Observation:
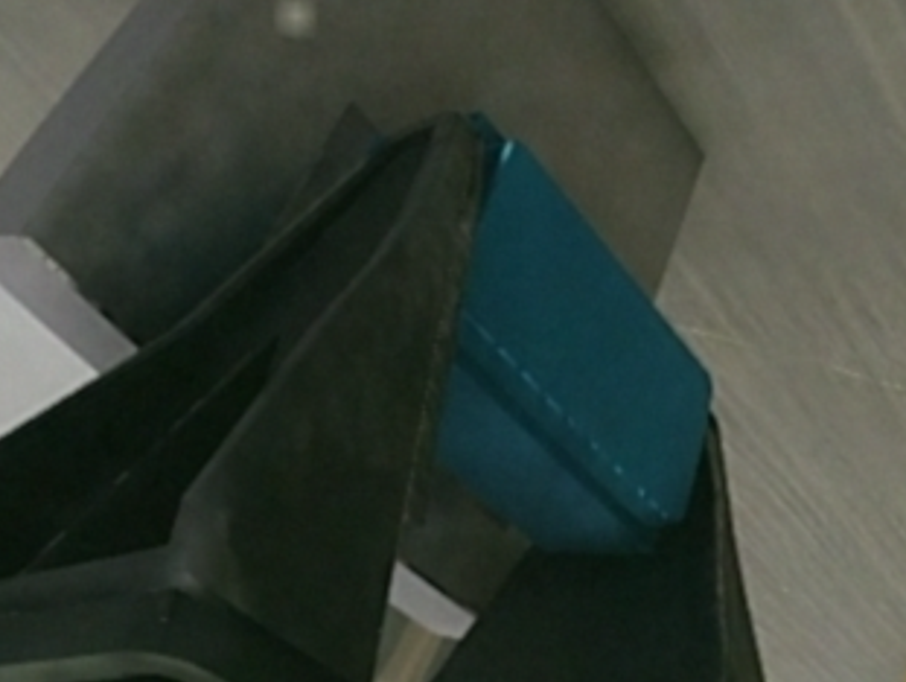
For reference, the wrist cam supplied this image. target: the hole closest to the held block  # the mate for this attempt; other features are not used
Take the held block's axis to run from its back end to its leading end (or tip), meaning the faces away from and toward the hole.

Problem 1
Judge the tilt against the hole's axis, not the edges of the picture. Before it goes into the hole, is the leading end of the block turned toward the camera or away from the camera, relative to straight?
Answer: toward
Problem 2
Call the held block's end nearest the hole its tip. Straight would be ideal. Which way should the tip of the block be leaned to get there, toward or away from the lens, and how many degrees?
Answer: Away from the lens, 2°
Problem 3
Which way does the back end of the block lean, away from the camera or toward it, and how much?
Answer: Away from the camera, 2 degrees.
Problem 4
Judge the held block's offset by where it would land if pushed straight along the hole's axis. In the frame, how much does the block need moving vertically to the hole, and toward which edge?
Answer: 4 mm, toward the top edge
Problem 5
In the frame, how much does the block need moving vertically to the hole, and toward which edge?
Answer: 4 mm, toward the top edge
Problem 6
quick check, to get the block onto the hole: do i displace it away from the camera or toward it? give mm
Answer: away from the camera, 3 mm
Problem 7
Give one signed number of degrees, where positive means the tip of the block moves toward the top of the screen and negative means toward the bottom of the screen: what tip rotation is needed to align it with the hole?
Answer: 5
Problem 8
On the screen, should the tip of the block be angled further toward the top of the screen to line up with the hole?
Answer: Yes
